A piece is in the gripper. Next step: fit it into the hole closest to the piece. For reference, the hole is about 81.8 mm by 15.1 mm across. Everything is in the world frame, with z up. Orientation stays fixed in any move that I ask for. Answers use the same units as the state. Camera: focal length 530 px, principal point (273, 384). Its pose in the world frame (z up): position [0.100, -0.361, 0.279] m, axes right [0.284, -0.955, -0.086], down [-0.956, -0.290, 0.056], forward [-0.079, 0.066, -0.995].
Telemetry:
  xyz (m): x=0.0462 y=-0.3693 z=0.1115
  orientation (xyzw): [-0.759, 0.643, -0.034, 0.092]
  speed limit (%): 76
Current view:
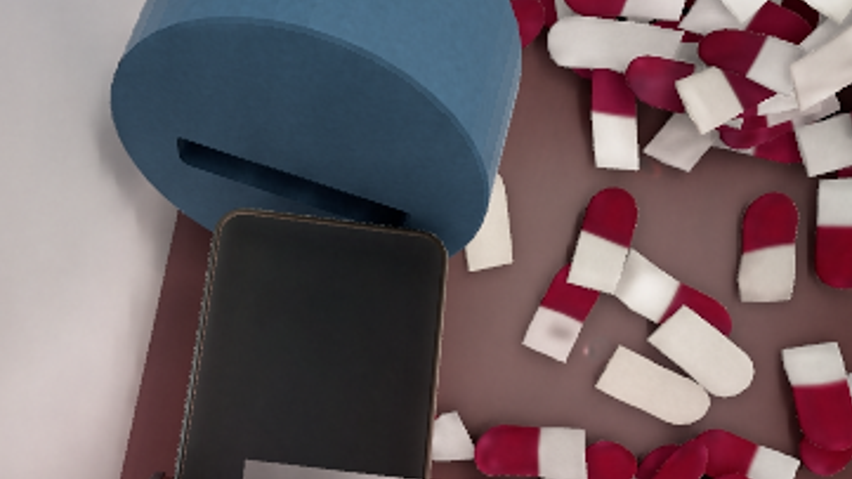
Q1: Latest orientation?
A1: [-0.759, 0.643, -0.034, 0.092]
